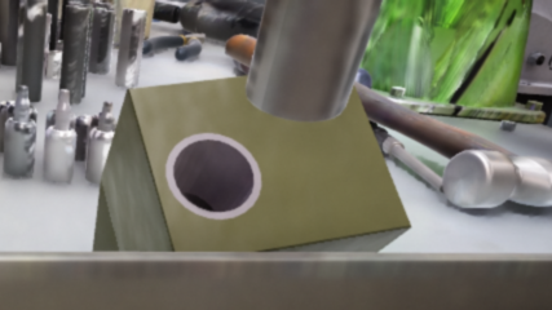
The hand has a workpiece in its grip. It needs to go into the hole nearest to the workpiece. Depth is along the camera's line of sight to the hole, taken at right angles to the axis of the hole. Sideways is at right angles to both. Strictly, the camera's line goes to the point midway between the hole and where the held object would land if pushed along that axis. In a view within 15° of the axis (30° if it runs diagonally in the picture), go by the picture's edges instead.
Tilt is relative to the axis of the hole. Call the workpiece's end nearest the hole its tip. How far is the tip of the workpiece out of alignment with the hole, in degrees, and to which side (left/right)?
17 degrees, right
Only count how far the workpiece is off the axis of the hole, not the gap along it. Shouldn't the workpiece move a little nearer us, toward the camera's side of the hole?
No
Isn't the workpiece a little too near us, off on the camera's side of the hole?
Yes
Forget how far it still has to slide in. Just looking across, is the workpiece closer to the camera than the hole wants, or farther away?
closer
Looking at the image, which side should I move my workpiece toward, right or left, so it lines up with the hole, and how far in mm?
Left, 5 mm
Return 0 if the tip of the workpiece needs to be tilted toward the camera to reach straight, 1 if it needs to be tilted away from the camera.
1
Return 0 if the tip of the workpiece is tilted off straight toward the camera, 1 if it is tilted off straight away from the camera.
0
